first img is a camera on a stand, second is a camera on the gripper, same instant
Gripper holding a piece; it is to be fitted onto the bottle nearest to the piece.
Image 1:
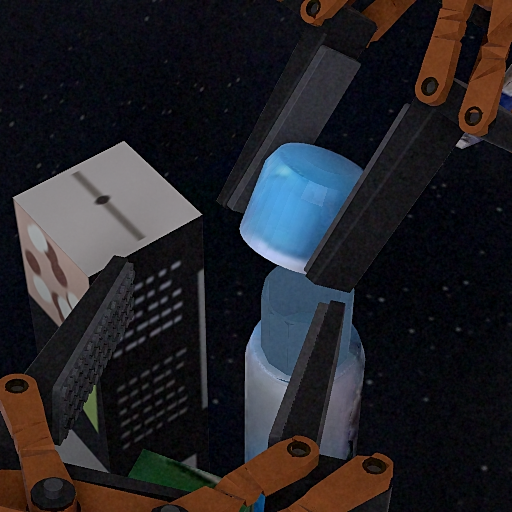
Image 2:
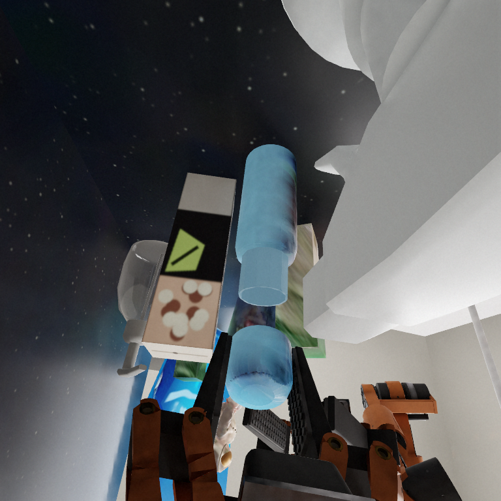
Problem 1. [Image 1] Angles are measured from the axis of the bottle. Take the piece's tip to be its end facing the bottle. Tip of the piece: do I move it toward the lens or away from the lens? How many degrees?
Away from the lens, 22°
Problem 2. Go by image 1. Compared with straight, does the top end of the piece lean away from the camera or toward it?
away
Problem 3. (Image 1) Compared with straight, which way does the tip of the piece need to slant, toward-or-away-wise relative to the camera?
Away from the camera
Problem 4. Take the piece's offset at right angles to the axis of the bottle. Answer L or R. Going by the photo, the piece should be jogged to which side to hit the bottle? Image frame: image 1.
R
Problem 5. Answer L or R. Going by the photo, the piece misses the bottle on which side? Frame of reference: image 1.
L
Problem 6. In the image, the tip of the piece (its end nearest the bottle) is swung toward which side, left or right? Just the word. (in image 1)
left
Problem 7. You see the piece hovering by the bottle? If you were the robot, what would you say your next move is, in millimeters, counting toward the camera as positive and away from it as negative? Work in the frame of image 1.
-6.7 mm
